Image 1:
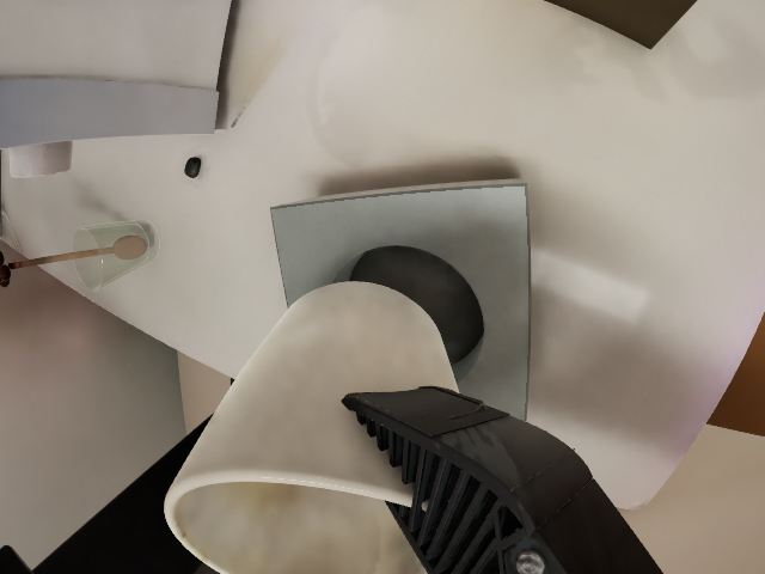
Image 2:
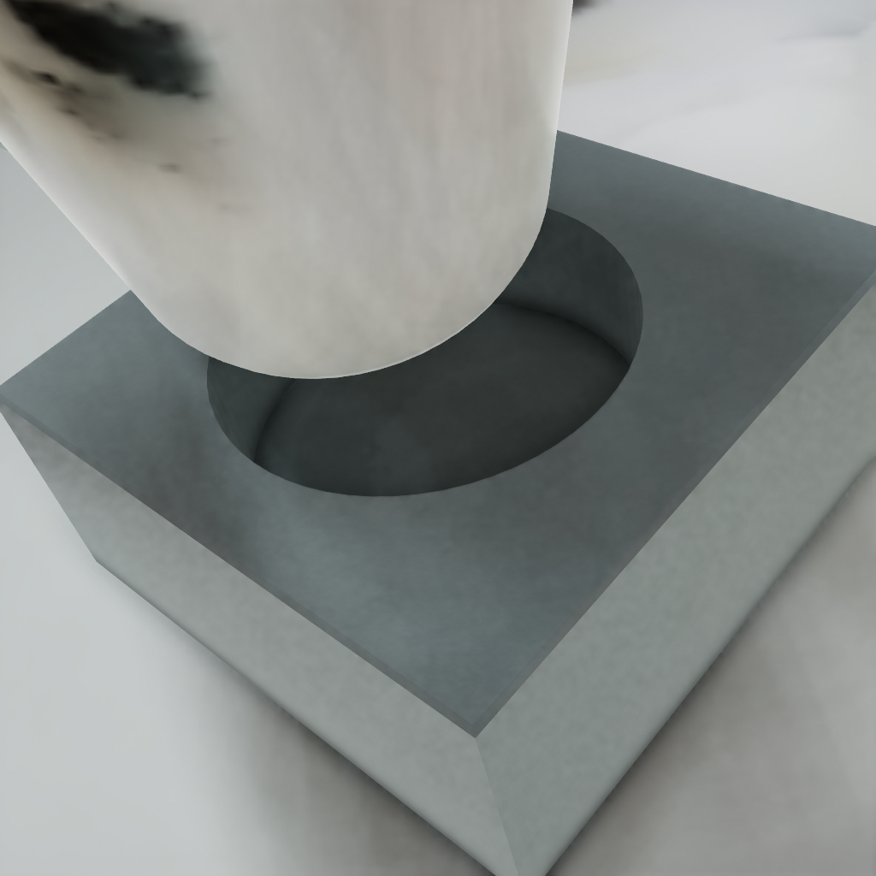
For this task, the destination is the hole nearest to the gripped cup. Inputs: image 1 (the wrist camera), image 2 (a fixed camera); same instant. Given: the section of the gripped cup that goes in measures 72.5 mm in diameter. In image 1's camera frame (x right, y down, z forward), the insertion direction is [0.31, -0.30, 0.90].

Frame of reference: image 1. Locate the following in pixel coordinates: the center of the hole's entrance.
(400, 327)
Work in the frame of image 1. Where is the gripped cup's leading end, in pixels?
(359, 351)
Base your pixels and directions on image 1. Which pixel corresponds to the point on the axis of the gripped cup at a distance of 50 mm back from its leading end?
(343, 446)
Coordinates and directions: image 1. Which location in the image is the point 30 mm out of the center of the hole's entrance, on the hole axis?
(378, 358)
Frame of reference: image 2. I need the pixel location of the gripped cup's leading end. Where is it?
(336, 205)
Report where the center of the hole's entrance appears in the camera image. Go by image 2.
(419, 328)
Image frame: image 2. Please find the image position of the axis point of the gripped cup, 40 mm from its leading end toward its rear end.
(276, 11)
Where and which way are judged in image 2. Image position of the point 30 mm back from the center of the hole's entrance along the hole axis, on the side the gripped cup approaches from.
(381, 178)
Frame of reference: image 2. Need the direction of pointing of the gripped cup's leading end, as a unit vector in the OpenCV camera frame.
[0.11, 0.45, 0.89]
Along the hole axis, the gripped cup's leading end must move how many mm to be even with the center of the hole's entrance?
22.2 mm
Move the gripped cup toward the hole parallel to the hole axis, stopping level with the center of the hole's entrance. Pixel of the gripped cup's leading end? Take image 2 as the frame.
(367, 311)
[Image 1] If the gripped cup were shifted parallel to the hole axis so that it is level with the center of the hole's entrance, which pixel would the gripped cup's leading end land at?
(377, 330)
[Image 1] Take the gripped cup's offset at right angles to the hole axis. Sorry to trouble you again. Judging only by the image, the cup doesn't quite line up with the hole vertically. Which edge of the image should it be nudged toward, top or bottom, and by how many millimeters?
Top, 2.8 mm
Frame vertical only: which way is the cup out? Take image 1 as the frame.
Toward the bottom
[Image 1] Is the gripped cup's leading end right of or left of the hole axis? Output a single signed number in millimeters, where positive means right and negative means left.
-10.9
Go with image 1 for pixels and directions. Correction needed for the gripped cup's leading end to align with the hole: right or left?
Right
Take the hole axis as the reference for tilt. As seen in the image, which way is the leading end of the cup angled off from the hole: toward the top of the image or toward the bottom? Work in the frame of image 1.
top
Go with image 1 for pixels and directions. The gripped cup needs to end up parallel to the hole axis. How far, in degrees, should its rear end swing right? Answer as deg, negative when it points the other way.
-15
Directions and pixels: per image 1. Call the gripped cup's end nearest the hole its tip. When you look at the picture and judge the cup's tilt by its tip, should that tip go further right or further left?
The tip should go further right.
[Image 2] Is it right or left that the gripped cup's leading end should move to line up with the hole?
Right
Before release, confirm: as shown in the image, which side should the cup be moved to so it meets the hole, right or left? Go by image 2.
Right
